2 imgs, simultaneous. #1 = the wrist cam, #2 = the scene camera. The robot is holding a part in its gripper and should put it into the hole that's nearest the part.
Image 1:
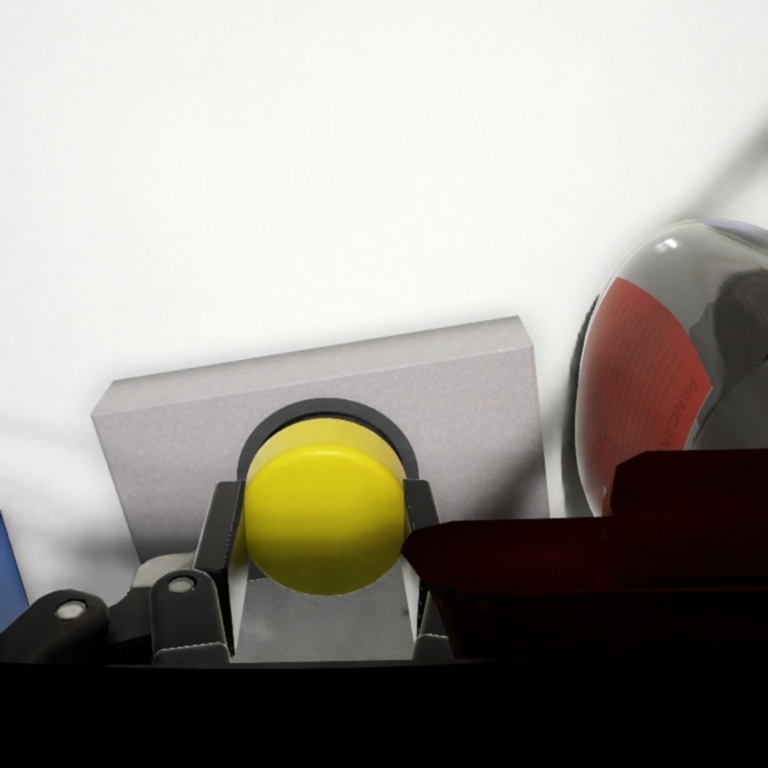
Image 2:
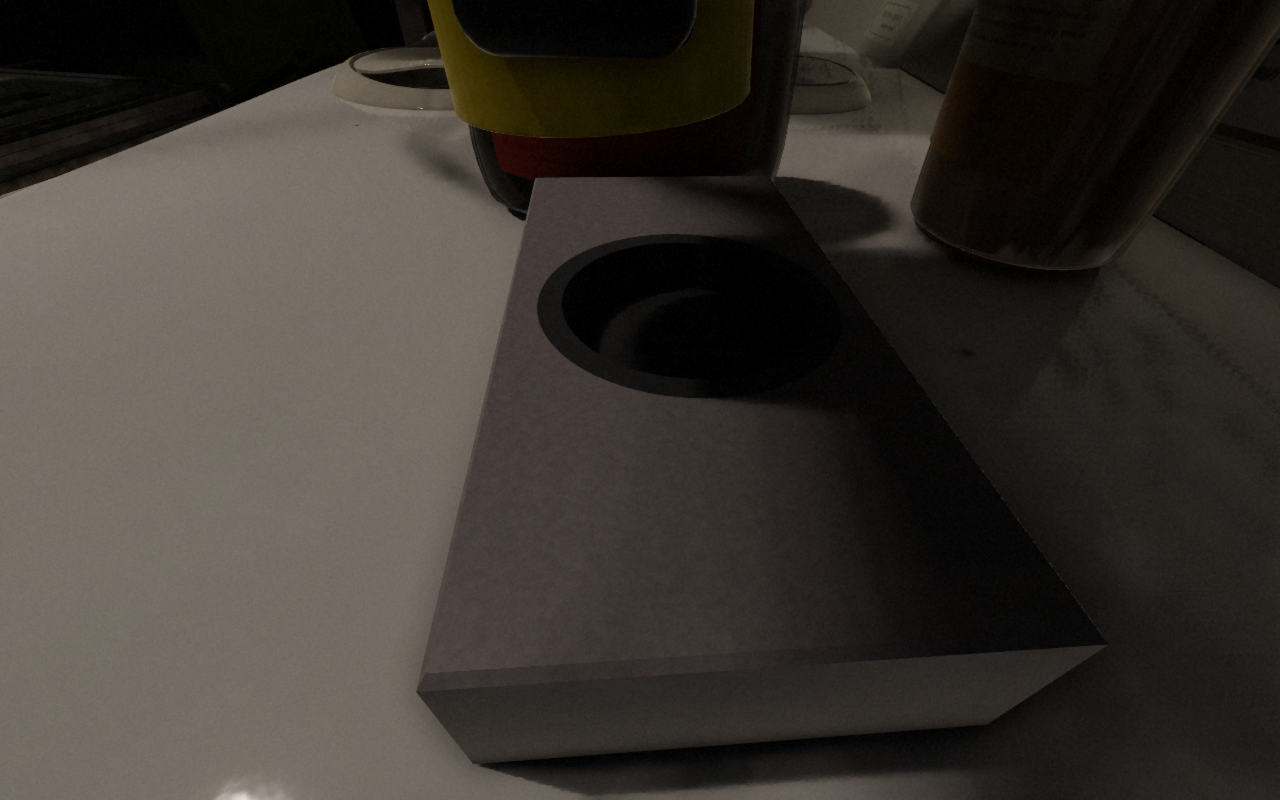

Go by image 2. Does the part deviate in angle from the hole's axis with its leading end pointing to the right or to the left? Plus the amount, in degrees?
4 degrees right
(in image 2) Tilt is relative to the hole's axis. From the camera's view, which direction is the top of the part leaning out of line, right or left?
Left
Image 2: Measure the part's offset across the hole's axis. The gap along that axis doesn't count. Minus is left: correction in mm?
13.9 mm
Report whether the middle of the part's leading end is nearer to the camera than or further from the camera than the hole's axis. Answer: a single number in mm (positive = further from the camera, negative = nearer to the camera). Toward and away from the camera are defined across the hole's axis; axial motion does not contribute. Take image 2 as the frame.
2.2
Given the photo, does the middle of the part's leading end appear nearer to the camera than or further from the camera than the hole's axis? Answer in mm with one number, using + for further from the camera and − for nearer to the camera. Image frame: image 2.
2.2
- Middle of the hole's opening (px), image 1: (328, 480)
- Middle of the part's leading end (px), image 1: (326, 492)
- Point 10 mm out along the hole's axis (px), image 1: (326, 498)
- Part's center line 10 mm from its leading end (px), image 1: (324, 512)
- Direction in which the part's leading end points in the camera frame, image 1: [-0.01, -0.34, 0.94]
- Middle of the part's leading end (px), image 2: (603, 95)
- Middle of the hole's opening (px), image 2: (687, 298)
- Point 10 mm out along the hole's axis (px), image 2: (692, 244)
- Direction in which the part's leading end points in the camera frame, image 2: [0.05, 0.74, 0.68]
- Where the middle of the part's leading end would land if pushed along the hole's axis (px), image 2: (608, 289)
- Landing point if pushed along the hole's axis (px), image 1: (331, 436)
